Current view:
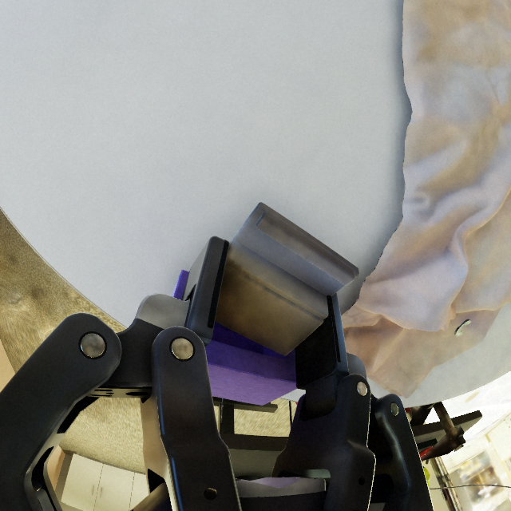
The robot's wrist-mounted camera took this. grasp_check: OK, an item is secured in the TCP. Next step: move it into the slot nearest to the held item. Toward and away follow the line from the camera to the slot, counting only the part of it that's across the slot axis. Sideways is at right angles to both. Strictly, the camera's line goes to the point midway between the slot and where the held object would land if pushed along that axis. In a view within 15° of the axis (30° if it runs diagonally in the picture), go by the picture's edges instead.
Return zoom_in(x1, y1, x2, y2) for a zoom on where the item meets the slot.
zoom_in(140, 170, 390, 420)
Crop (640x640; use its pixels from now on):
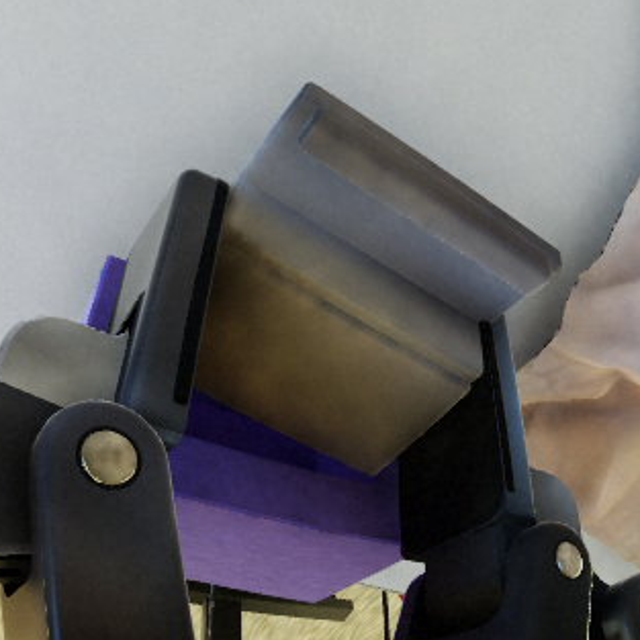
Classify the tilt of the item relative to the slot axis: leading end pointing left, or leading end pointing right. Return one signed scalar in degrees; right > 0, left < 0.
-5
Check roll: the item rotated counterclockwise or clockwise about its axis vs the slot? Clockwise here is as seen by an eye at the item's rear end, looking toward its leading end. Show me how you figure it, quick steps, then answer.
Across its leading end, its midline runs from (151, 308) to (379, 429)
Matched to the slot, that would run from (145, 326) to (380, 412)
So it's rolled about 9° clockwise
Answer: Clockwise
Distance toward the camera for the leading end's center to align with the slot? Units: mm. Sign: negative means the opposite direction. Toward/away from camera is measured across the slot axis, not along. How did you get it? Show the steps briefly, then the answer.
Leading end at (271, 373), slot at (261, 402)
Gap along the axis ≈ 6.7 mm
Pushed straight in, it lands at (253, 393)
Its miss has a component of 1.1 px away from the camera
Scale that way ≈ 4.64 px/mm
Offset = 1.1 / 4.64 = 0.2 mm
Answer: 0.2
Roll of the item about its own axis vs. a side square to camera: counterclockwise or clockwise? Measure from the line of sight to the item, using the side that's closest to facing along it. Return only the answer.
Counterclockwise
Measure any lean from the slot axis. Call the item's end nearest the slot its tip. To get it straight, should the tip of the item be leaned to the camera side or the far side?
Lean it 2° to the camera side.
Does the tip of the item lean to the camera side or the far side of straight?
It leans to the far side, by 2°.
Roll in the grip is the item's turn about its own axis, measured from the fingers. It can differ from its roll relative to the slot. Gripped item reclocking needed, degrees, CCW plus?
+9°
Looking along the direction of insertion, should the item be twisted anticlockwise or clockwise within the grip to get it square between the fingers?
anticlockwise
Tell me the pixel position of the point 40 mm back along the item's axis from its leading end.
(432, 228)
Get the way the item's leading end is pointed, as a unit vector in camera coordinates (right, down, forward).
[-0.51, 0.59, 0.63]
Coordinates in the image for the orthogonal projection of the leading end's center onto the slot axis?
(280, 383)
